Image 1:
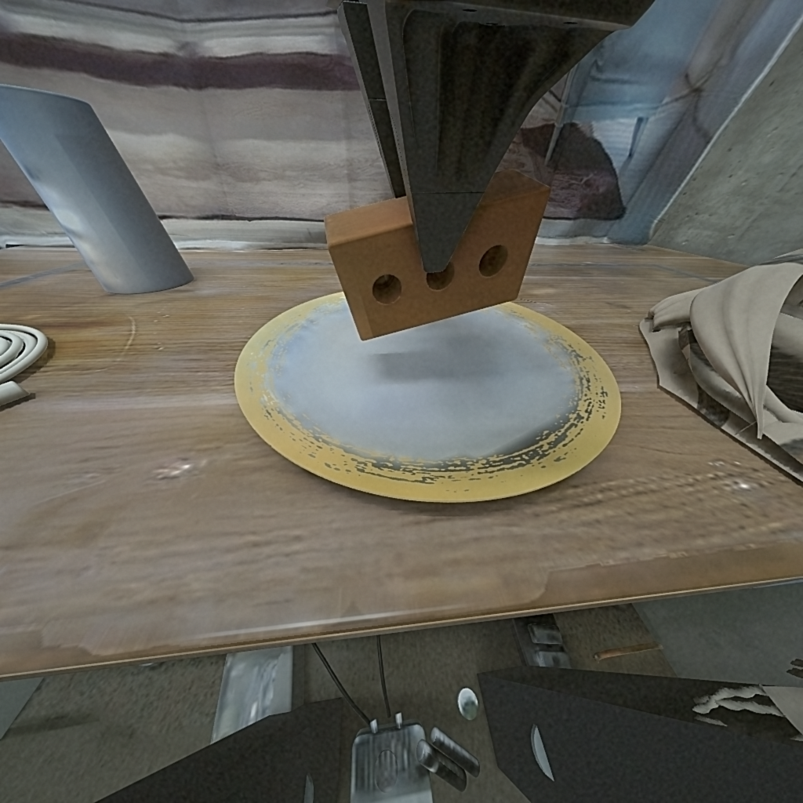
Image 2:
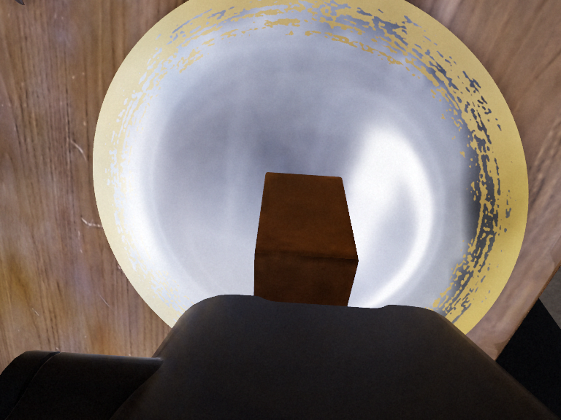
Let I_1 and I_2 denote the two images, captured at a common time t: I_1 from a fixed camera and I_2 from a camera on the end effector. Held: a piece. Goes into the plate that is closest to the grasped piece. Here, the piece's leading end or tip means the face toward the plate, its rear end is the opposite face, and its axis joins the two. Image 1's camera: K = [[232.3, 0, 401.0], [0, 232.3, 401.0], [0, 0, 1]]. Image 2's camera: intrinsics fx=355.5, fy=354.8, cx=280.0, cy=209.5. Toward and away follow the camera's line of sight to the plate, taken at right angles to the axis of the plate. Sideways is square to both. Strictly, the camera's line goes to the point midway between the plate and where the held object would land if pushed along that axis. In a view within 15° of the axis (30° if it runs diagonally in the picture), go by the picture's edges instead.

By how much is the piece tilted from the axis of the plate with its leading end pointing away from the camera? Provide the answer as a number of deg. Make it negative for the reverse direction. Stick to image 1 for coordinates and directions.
15

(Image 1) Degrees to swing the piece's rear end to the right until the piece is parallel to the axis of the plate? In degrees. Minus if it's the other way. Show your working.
Leading end at (431, 305)
20 mm back along its center line: (430, 274)
If it were straight, that would be at (435, 271)
The difference has a component of 4.2 px to the left
At about 1.71 px/mm, that's 4.2 / 1.71 = 2.5 mm
Its rear end leans asin(2.5 / 20) = 7° that way, so its leading end points to the right
Answer: 7

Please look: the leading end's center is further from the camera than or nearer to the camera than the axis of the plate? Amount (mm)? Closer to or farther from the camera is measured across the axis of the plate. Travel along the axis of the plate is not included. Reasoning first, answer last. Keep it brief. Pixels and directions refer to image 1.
Image 1: leading end at (431, 305), plate at (422, 337)
Image 2: leading end at (294, 255), plate at (282, 224)
Let g be the gap along the axis, d the offset away from image 1's camera, and s the offset to the right in image 1
s ≈ 3.8 mm
In image 1 it looks 20.7 mm out along the axis: 0.89 g + 0.45 d - 0.01 s = 20.7
In image 2 it looks 13.1 mm across the axis (right is positive): -1.0 d + 0.01 s = 13.1
Solving: g = 29.9 mm, d = -13.1 mm
Answer: nearer, 13.1 mm
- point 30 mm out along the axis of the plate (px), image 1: (426, 297)
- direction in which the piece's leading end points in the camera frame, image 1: [0.13, 0.54, 0.83]
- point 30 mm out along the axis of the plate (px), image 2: (269, 248)
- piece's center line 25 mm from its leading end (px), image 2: (294, 292)
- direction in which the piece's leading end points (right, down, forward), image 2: [0.04, -0.59, 0.81]
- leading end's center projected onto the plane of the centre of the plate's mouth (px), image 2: (304, 230)
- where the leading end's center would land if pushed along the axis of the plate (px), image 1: (426, 346)

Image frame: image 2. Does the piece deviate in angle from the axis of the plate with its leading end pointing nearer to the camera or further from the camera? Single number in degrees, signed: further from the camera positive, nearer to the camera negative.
-8

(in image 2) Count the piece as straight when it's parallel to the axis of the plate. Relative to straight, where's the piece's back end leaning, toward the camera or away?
It's leaning away from the camera.
